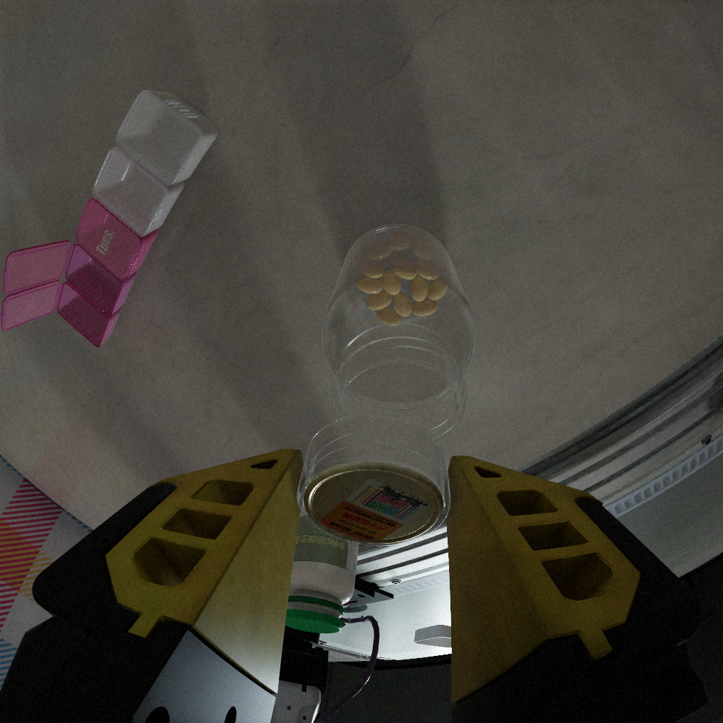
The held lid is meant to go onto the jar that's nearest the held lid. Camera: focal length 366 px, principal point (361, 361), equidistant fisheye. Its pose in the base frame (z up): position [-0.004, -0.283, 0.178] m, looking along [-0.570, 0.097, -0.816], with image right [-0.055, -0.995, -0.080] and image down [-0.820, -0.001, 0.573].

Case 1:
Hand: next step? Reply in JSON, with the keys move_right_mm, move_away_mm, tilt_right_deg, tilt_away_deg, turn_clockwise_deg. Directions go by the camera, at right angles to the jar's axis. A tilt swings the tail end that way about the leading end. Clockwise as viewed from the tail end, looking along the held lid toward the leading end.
{"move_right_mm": 5.5, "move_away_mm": -17.7, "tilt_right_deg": 0, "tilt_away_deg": 3, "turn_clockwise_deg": 0}
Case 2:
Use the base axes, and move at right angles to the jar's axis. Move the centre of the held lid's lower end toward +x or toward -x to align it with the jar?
+x
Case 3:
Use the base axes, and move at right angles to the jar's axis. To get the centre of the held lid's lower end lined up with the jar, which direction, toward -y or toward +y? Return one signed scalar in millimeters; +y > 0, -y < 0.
-6
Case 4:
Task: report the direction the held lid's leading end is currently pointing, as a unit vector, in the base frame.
[-0.05, 0.00, -1.00]
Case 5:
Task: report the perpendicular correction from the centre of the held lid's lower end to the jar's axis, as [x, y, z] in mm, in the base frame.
[17.5, -6.1, 0.0]
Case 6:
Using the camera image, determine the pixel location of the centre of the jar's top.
(399, 411)
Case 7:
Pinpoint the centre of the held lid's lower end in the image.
(375, 466)
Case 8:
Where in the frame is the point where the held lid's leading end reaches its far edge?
(375, 506)
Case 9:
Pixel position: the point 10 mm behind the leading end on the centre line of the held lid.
(373, 494)
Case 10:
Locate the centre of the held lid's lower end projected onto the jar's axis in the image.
(399, 421)
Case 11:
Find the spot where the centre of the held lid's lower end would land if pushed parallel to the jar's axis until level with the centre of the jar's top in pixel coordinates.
(376, 456)
